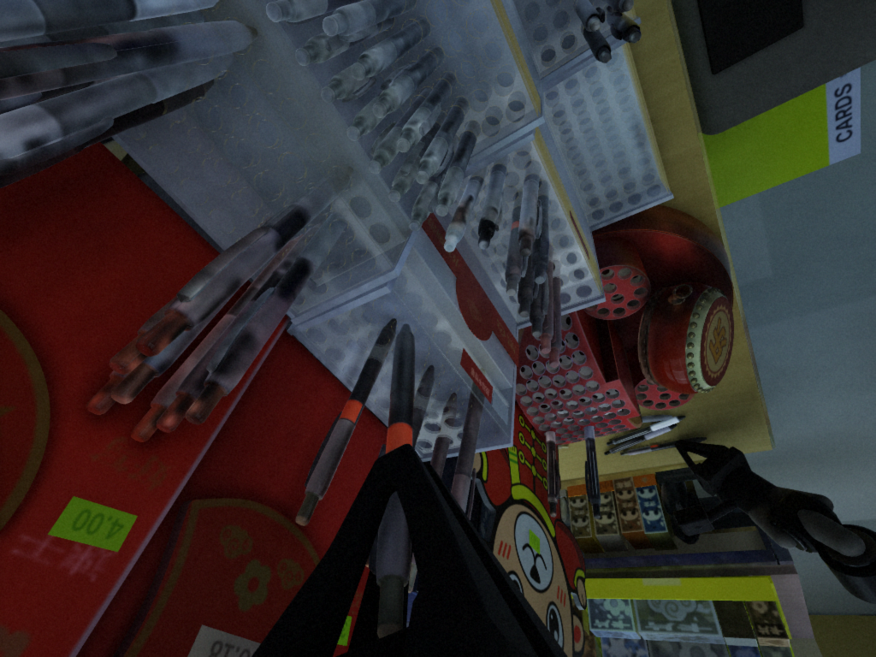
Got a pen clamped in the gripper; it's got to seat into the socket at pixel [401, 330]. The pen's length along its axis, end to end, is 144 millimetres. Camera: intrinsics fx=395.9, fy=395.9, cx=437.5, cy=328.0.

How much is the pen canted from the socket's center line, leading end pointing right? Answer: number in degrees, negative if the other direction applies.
-8.6
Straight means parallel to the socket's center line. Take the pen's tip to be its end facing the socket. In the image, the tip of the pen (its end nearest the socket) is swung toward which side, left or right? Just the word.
left
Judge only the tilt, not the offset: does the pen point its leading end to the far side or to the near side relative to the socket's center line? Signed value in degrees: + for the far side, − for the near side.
11.3
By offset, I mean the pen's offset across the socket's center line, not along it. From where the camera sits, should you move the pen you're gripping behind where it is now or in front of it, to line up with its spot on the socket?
Behind
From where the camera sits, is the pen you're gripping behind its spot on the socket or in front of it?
In front
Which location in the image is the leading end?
x=406, y=325
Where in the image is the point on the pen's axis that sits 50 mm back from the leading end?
x=402, y=385
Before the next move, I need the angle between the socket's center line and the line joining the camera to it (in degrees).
43.8 degrees
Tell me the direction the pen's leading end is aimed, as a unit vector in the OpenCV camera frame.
[-0.04, -0.55, 0.84]
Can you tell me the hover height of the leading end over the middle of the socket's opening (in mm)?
2.1 mm
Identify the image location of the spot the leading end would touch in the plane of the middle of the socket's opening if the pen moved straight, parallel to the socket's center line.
x=406, y=323
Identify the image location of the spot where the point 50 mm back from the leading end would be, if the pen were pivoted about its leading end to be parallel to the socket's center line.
x=381, y=395
